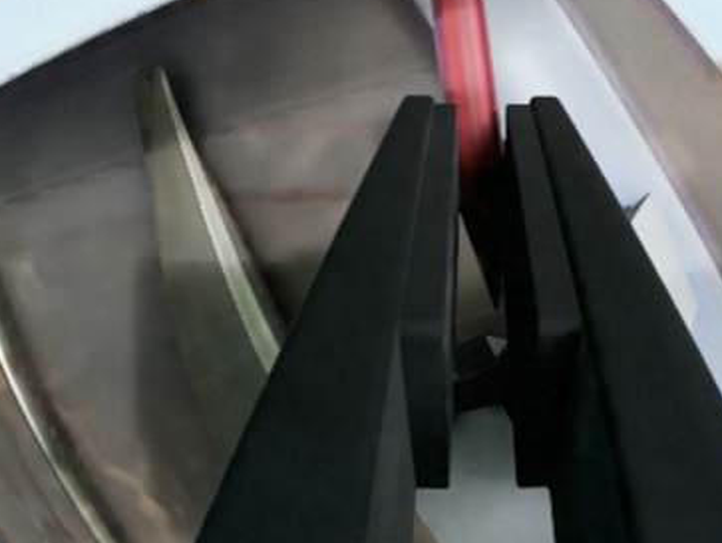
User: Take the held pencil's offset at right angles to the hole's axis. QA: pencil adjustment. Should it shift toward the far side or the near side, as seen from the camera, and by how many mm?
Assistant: Near side, 8.2 mm
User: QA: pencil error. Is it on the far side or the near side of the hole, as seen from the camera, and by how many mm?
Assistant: Far side, 8.2 mm
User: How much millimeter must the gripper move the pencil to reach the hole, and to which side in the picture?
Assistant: 6.9 mm to the left
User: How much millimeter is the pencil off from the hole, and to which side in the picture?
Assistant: 6.9 mm to the right
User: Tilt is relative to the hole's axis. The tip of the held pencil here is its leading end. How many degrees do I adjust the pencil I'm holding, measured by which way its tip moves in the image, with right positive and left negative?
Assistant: 16.6°
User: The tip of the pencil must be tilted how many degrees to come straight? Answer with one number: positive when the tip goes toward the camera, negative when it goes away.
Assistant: +6.9°
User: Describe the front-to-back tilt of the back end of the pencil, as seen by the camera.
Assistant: Leaning toward the camera
